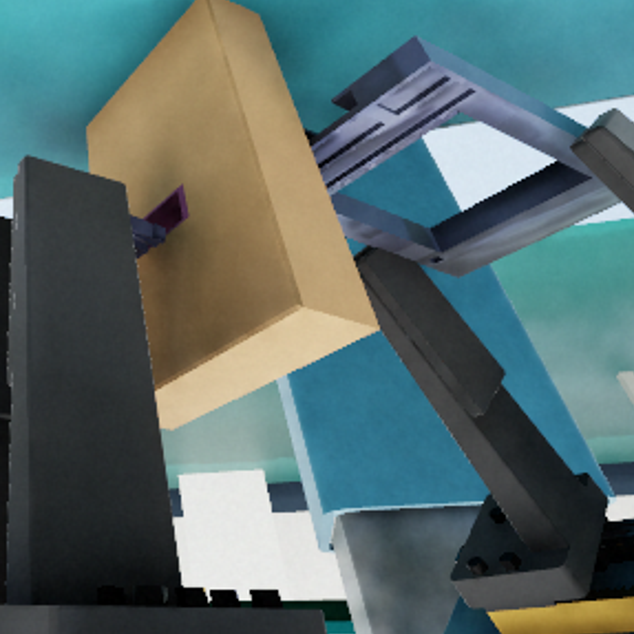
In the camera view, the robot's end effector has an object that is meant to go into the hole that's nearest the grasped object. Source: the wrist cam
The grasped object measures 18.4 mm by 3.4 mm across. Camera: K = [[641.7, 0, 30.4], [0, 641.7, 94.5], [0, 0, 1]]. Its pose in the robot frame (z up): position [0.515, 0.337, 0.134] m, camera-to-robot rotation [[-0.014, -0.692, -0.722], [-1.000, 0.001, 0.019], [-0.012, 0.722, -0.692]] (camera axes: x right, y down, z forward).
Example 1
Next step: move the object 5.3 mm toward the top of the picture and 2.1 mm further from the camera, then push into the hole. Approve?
Not yet. Tilt the object's tail end 6 degrees toward the bottom of the picture and 3 degrees nearer to the camera, pivoting on its leading end. Roll it 7 degrees anticlockwise, as seen from its tail end. Then make that move, and guide it straight in.
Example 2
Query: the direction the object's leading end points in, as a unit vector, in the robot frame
[-0.48, -0.87, 0.12]
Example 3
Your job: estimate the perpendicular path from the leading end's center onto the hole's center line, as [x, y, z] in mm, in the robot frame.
[1.3, -0.7, -5.5]
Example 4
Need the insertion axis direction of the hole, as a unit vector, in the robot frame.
[-0.47, -0.89, 0.00]
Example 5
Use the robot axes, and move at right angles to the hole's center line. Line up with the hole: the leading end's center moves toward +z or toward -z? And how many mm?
5.5 mm -z
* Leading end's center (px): (141, 249)
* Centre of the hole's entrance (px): (151, 228)
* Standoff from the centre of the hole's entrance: 2.5 mm
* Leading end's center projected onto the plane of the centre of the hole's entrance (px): (150, 252)
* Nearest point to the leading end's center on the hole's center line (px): (142, 226)
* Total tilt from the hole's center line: 7 degrees
